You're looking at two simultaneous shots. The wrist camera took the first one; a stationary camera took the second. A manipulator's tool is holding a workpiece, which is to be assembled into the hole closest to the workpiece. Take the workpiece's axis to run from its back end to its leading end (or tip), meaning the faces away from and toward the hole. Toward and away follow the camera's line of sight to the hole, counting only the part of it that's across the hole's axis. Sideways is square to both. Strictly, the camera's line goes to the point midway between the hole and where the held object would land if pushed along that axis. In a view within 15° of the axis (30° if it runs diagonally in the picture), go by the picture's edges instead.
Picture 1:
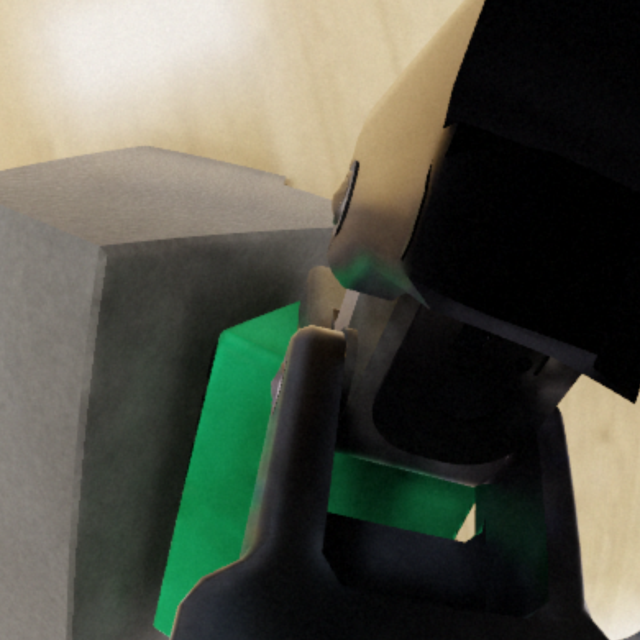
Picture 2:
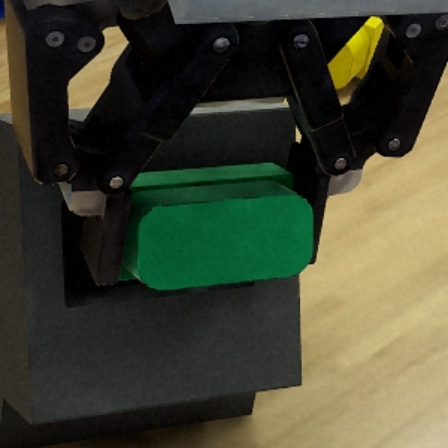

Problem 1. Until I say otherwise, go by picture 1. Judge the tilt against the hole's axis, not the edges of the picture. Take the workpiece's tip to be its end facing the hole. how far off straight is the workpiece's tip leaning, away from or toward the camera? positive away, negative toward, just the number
-4°
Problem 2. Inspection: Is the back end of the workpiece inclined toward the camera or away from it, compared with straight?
The back end is inclined 4° away from the camera.
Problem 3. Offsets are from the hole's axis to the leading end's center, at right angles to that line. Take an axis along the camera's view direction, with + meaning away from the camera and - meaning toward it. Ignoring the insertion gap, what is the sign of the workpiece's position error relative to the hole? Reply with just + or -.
-
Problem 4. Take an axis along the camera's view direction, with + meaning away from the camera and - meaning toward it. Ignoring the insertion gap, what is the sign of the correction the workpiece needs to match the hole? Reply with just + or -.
+
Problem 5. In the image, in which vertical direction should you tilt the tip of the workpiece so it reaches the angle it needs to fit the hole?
Up
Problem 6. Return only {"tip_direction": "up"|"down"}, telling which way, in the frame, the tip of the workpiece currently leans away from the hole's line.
{"tip_direction": "down"}
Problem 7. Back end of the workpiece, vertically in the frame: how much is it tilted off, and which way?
2°, up
